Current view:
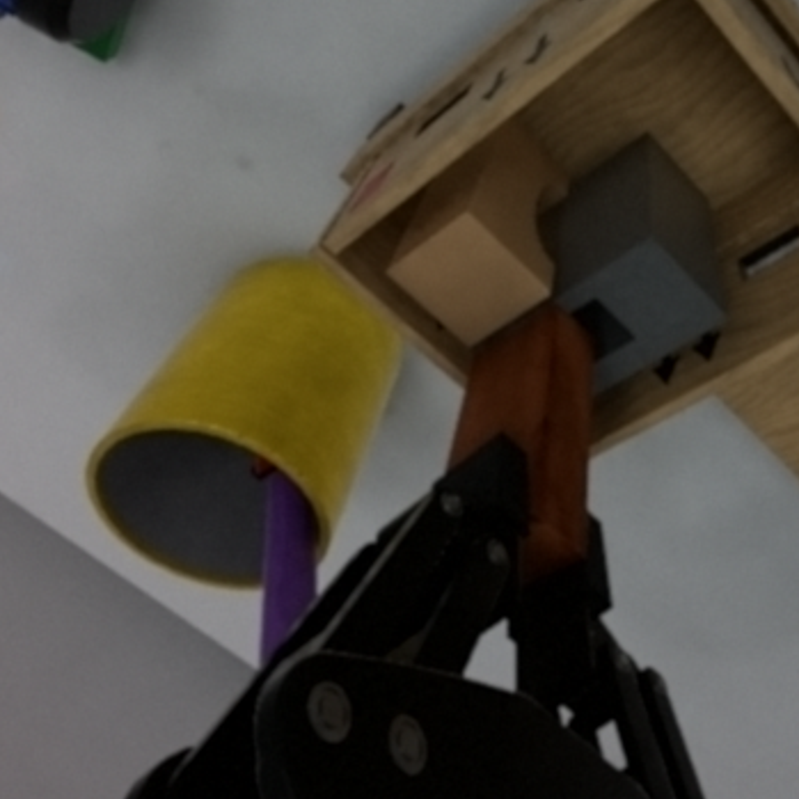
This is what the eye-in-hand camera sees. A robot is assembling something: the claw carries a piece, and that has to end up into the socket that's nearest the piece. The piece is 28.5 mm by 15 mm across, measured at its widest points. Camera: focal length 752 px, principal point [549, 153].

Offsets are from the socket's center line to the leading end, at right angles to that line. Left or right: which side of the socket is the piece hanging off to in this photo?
left

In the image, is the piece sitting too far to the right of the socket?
No

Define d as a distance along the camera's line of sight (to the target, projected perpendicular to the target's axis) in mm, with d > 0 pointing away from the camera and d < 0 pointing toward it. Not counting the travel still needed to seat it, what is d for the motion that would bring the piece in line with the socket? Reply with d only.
-1.4
